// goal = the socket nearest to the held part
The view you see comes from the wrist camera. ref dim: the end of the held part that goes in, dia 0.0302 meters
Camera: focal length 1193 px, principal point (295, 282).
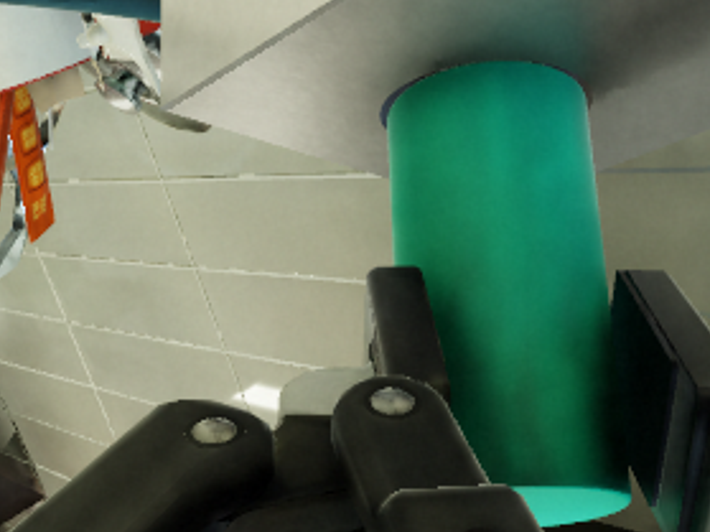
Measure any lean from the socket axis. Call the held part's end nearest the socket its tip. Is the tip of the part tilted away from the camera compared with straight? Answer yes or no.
yes
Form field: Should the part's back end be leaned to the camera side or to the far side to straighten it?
The back end should be leaned 5° to the far side.
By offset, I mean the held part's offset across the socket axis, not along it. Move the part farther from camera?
Yes
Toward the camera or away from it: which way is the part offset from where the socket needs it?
Toward
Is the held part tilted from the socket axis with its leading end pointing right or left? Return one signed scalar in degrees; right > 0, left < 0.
-1
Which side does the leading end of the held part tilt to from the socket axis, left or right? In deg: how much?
left, 1 degree
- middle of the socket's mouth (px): (485, 109)
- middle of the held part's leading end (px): (485, 110)
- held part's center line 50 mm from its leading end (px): (513, 428)
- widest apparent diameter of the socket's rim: 214 px
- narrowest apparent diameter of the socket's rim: 89 px
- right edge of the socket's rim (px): (593, 99)
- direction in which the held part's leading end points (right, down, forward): [-0.02, -0.93, 0.37]
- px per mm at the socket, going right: 6.5
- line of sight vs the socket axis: 65 degrees
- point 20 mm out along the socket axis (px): (494, 231)
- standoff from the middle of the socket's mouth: 1.3 mm
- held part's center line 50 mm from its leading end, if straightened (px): (509, 435)
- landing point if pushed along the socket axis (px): (484, 103)
